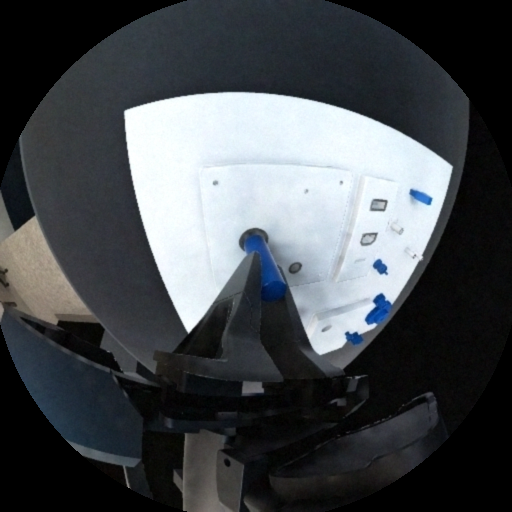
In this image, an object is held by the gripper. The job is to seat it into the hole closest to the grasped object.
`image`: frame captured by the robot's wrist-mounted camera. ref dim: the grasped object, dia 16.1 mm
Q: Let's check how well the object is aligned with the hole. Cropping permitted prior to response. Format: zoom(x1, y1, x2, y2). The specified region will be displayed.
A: zoom(200, 220, 310, 330)
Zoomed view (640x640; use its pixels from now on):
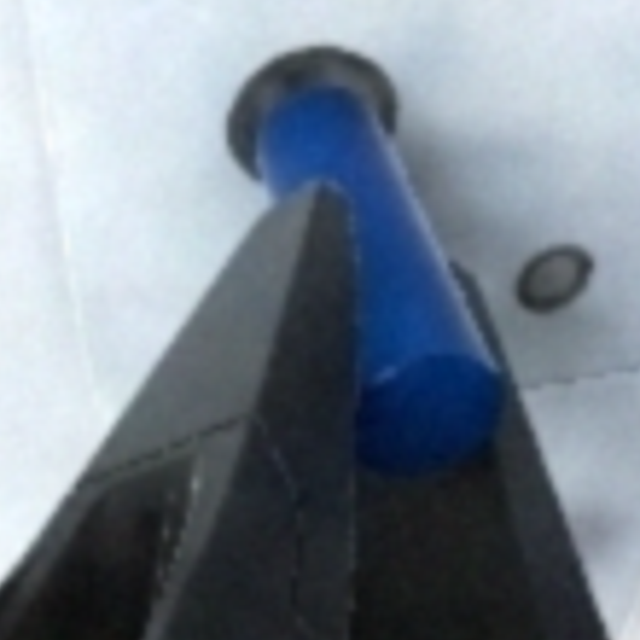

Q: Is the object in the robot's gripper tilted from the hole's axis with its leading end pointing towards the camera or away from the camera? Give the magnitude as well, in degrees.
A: 0°

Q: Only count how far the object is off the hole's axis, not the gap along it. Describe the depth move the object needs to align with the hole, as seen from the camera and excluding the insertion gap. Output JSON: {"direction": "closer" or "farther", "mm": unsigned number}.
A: {"direction": "closer", "mm": 2}

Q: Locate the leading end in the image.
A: x=316, y=139

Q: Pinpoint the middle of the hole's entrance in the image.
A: x=312, y=124

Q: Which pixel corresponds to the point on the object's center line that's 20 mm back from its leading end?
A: x=351, y=232

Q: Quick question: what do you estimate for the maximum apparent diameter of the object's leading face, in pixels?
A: 126

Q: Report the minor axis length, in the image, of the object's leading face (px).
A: 105

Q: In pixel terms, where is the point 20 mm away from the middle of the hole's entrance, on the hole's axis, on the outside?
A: x=347, y=216

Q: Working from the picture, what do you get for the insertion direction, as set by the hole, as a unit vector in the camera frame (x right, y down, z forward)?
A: [-0.20, -0.58, 0.79]

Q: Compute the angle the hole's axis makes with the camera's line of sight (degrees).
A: 33

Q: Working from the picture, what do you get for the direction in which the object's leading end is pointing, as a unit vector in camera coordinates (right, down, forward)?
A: [-0.20, -0.57, 0.79]

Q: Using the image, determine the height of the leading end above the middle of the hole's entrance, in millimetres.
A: 1

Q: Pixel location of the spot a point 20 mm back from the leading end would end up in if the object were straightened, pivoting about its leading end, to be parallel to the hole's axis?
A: x=351, y=233

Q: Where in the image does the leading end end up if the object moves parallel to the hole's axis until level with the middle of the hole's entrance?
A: x=315, y=136
